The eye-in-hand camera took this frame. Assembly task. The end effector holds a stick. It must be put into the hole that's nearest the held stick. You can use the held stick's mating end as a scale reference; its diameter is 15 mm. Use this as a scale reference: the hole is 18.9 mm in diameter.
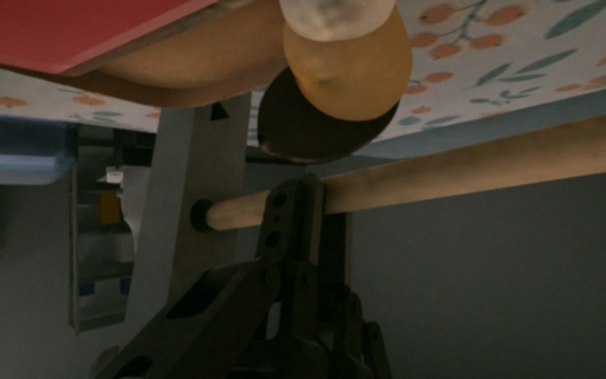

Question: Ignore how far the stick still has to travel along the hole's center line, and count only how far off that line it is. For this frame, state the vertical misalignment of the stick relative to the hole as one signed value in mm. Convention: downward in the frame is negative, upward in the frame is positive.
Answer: -1.2 mm
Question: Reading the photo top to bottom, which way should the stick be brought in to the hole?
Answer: Toward the top
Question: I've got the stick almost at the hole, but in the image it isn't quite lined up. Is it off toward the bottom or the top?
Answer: bottom
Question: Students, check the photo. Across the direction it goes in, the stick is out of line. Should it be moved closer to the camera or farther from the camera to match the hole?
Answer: Closer
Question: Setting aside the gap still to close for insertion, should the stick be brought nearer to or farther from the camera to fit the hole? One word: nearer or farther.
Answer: nearer
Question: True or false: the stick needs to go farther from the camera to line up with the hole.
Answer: False
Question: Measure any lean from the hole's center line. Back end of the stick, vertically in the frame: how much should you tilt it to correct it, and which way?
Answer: 5°, down
